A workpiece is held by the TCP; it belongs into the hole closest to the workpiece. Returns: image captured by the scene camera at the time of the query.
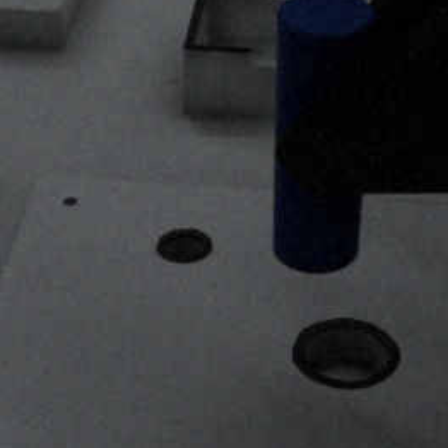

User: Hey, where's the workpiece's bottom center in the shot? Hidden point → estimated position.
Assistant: (315, 249)
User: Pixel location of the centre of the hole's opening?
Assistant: (346, 352)
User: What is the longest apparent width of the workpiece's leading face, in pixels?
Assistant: 86 px
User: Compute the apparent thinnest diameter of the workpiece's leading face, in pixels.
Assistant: 52 px
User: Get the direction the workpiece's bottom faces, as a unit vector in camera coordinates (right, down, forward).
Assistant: [0.03, 0.75, 0.66]
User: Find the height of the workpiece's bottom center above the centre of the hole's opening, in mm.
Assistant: 32 mm
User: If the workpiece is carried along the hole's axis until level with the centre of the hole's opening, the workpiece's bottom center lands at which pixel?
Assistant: (307, 371)
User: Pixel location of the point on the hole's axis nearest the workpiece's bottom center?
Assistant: (356, 230)
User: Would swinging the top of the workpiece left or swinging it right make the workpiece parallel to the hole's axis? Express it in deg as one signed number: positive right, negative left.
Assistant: 1
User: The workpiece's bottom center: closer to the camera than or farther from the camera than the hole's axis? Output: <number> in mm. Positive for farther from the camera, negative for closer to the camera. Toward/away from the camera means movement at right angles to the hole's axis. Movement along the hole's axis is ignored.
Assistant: -7
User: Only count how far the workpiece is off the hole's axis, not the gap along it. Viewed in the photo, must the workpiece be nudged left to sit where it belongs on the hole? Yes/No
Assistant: No
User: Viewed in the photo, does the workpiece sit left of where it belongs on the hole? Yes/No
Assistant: Yes
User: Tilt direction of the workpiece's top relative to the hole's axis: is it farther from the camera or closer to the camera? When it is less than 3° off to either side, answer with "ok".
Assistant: ok
